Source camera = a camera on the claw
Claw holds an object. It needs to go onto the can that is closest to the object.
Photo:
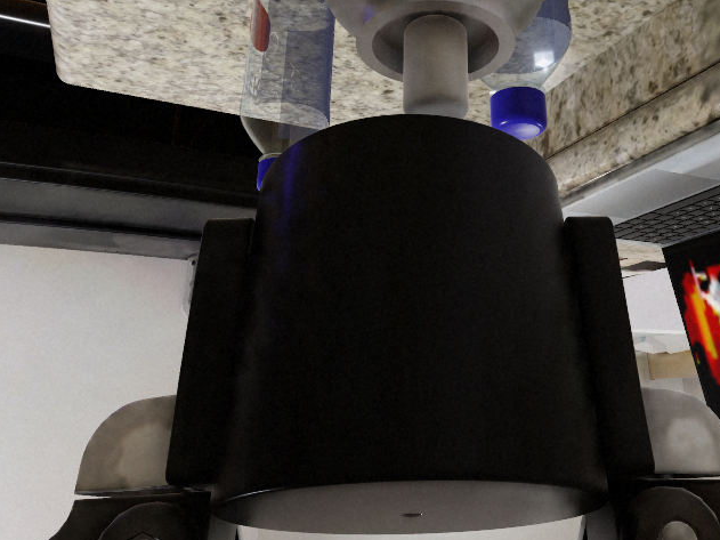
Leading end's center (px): x=410, y=207
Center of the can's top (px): x=436, y=115
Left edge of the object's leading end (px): x=263, y=210
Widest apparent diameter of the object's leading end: 298 px
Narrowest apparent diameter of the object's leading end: 160 px
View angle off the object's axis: 58°
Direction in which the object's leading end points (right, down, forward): [-0.03, -0.81, 0.59]
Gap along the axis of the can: 16.5 mm
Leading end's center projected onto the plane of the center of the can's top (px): x=411, y=122
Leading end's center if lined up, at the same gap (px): x=436, y=202
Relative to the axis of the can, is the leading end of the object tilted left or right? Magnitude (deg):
Left, 1°
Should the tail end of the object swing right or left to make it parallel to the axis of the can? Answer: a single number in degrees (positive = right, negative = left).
-1
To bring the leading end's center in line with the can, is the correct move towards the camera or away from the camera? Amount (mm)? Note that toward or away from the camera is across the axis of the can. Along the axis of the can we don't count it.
Towards, 3.2 mm
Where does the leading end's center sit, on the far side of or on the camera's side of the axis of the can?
Far side
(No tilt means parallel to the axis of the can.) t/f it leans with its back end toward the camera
true
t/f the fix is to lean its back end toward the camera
false
